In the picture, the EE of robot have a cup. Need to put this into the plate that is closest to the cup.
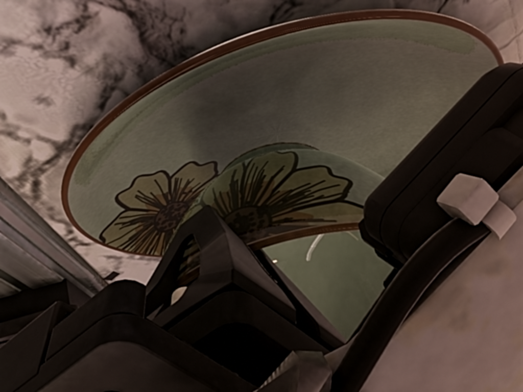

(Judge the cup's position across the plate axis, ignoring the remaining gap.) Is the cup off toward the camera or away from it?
toward
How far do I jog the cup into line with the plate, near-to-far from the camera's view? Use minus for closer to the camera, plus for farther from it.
+10 mm
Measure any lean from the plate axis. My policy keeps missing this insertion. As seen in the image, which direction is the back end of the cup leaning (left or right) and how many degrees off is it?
Left, 3 degrees
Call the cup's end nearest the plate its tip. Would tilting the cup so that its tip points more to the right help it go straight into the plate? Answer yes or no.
no
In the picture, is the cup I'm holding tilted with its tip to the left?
No
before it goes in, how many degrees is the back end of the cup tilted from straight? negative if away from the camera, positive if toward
+12°
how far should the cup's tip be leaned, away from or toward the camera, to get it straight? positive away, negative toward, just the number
-12°
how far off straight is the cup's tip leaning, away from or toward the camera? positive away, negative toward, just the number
+12°
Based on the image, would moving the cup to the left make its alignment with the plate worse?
Yes
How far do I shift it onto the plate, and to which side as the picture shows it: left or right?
8 mm to the right
